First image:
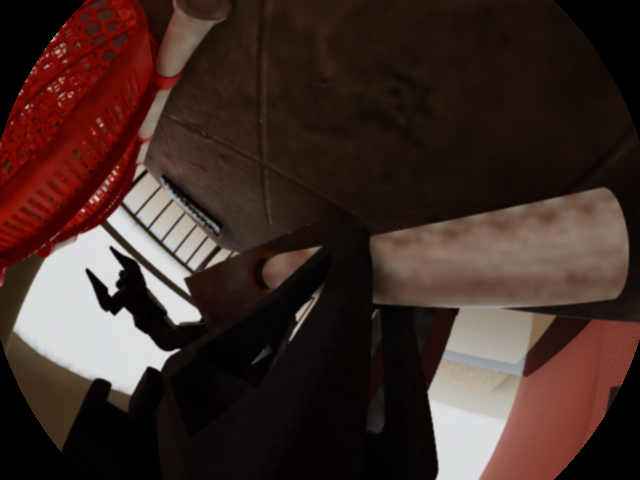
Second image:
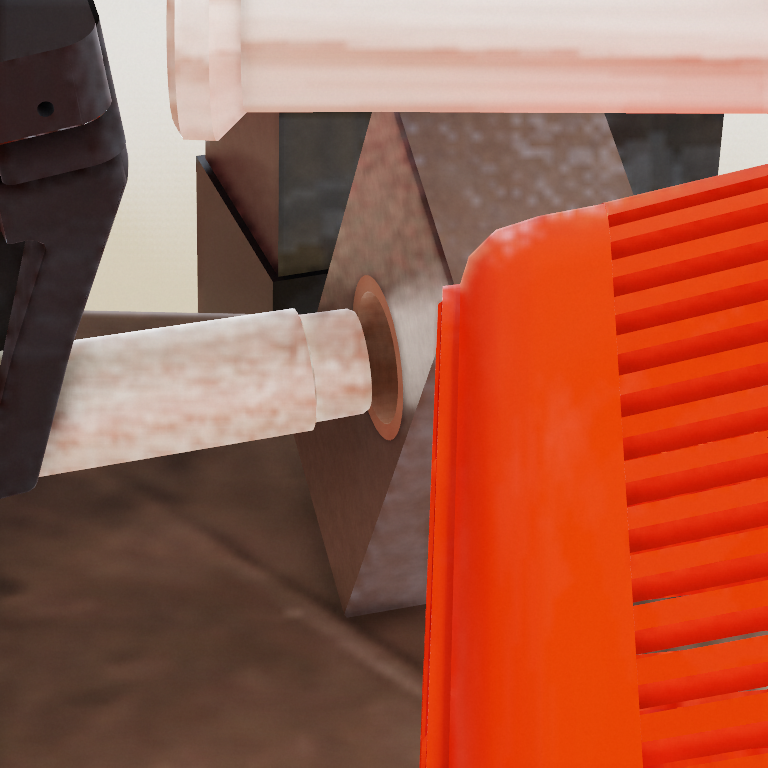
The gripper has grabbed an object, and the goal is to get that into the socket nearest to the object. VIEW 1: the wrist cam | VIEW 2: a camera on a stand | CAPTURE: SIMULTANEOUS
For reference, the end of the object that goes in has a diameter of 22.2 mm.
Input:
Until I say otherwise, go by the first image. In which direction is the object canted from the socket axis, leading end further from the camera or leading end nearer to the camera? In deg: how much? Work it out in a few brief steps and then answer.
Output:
If it were straight, the object would be seen about 21° from end-on
It's seen about 27° from end-on
Its back end leans 27 - 21 = 6° further from the camera, so its leading end points nearer to the camera
So: Nearer, 6 deg

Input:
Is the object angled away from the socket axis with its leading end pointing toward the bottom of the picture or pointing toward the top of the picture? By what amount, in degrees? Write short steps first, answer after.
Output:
Leading end at x=276, y=273
50 mm back along its center line: x=330, y=271
If it were straight, that would be at x=321, y=272
The difference has a component of 0.2 px toward the top of the picture
At about 2.42 px/mm, that's 0.2 / 2.42 = 0.1 mm
Its back end leans asin(0.1 / 50) = 0° that way
So: 0 deg
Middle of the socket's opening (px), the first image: x=271, y=273
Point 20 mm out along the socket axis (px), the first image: x=285, y=272
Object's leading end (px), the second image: x=360, y=360
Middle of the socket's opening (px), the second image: x=377, y=357
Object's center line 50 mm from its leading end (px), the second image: x=84, y=403
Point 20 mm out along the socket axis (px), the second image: x=269, y=373
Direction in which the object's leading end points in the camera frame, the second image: [0.97, -0.16, 0.18]
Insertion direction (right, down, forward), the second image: [0.95, -0.14, 0.27]
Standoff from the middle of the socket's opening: 2.7 mm
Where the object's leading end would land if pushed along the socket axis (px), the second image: x=374, y=358
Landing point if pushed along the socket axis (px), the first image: x=274, y=273

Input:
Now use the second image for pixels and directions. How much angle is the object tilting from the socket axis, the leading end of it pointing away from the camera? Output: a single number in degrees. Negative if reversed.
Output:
-5
